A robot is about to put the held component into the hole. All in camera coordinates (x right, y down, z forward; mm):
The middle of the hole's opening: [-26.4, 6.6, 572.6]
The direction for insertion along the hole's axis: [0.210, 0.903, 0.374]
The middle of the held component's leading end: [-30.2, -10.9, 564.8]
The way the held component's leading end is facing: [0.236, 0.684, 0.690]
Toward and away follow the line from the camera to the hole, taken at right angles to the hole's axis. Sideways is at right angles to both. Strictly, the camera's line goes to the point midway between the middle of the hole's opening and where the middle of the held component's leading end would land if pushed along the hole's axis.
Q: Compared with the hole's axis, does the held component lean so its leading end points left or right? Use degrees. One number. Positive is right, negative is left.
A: 5
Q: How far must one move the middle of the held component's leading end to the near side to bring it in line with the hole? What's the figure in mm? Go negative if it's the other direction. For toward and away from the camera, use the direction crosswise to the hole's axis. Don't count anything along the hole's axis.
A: -0.5
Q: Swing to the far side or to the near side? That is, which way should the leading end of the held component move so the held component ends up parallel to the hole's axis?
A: Near side
